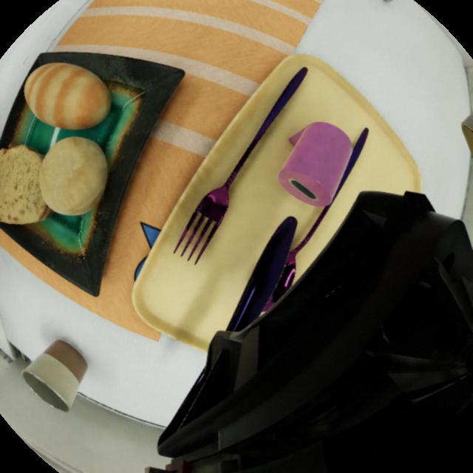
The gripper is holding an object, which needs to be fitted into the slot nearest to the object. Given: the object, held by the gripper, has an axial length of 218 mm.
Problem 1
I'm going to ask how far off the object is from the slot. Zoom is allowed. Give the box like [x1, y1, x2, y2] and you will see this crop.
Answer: [170, 160, 340, 330]
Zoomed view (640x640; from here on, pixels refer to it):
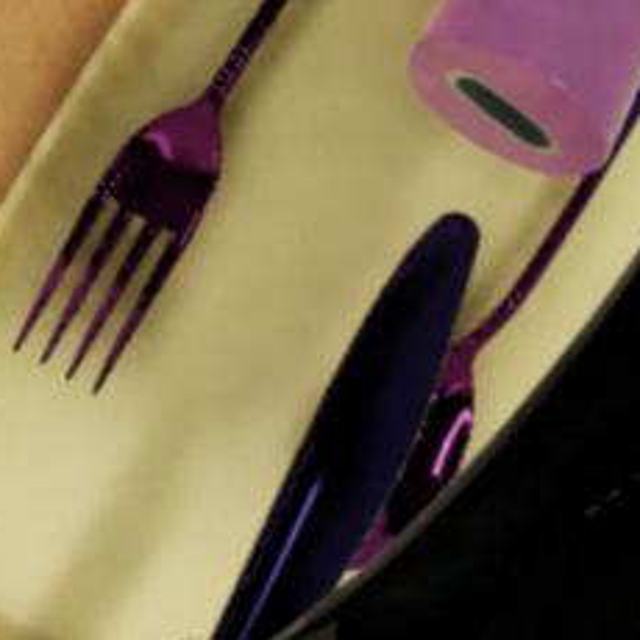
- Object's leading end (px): (466, 214)
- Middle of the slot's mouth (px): (504, 113)
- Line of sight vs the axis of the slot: 65 degrees
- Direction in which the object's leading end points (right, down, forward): [0.44, -0.89, 0.07]
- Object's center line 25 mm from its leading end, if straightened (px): (393, 344)
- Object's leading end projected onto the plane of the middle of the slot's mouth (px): (508, 135)

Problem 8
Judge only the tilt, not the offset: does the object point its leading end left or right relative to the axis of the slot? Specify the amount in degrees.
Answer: 5 degrees left

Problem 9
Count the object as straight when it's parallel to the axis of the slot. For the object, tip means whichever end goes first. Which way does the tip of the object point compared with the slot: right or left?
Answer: Left

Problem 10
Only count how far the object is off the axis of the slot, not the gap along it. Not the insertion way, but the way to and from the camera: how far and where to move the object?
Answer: 6.8 mm closer to the camera

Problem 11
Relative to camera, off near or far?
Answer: Far
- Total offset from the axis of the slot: 7.2 mm
